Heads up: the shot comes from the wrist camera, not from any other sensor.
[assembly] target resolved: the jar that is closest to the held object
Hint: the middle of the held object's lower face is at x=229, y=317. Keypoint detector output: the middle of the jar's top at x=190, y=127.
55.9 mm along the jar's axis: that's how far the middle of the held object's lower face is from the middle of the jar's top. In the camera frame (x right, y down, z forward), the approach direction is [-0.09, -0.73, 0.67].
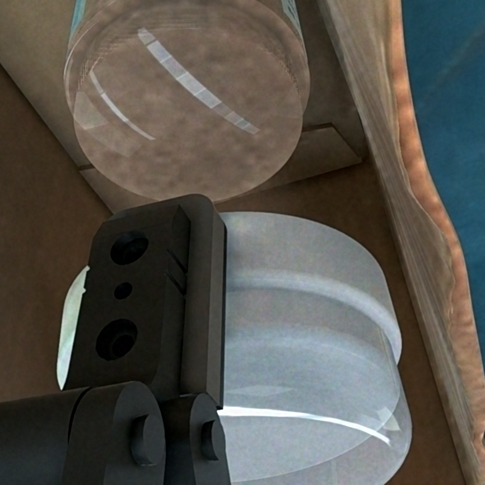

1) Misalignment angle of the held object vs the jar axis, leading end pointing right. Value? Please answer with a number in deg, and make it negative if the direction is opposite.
-1
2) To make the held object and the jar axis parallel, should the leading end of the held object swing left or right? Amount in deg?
1° right
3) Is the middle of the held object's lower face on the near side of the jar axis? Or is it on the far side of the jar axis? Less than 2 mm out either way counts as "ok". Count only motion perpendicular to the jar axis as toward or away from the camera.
Far side
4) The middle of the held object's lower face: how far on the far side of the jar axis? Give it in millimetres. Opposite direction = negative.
+7
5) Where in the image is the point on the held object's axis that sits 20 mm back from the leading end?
x=236, y=401
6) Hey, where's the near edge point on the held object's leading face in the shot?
x=228, y=211
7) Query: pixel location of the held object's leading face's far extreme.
x=229, y=392
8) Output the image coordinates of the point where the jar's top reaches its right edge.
x=303, y=124
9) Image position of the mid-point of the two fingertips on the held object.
x=235, y=314
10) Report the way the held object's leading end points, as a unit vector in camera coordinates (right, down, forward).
[-0.11, -0.73, 0.67]
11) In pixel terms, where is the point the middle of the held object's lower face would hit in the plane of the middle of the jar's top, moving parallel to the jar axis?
x=218, y=146
